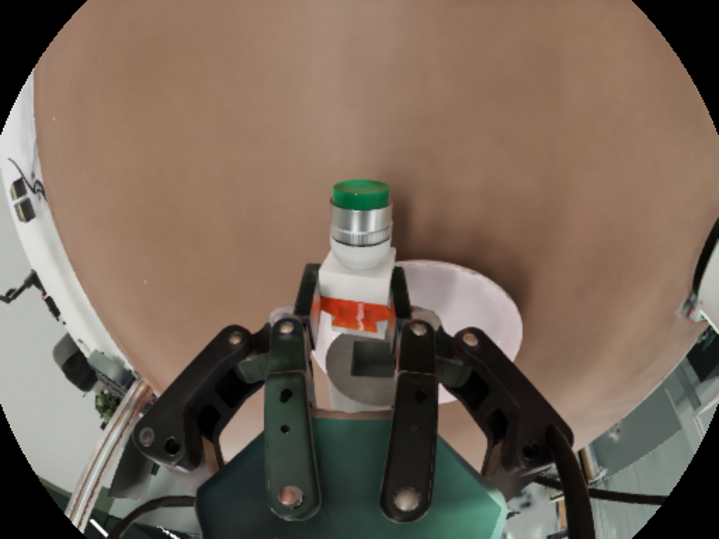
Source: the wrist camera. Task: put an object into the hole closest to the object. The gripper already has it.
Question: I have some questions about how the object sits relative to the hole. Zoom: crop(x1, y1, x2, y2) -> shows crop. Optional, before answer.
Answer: crop(150, 70, 480, 400)
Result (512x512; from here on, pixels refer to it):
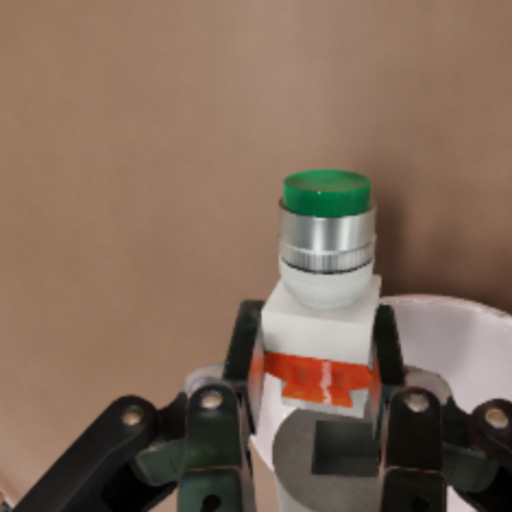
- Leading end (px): (324, 402)
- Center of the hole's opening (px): (355, 448)
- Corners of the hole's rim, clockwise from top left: (316, 420), (394, 423), (398, 477), (310, 474)
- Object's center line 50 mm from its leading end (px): (326, 285)
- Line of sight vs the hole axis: 38 degrees
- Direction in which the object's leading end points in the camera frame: [-0.01, 0.83, 0.56]
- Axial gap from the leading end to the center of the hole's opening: 28.9 mm
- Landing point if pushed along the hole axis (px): (323, 449)

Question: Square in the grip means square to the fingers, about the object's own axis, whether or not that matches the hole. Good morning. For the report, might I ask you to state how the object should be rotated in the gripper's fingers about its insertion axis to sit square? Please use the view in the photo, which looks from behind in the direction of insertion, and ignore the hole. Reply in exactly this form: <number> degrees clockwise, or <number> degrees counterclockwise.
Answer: 11 degrees counterclockwise

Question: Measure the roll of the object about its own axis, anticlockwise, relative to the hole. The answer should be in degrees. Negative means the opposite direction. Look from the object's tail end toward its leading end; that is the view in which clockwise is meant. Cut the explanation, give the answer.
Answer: -8

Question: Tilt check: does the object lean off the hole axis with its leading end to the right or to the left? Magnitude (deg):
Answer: 0 degrees

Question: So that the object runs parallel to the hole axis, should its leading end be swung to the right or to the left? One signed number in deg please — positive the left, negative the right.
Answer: 0

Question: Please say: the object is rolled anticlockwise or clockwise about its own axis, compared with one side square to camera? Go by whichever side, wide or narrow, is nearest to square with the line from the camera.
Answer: Clockwise
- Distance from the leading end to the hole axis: 13.3 mm
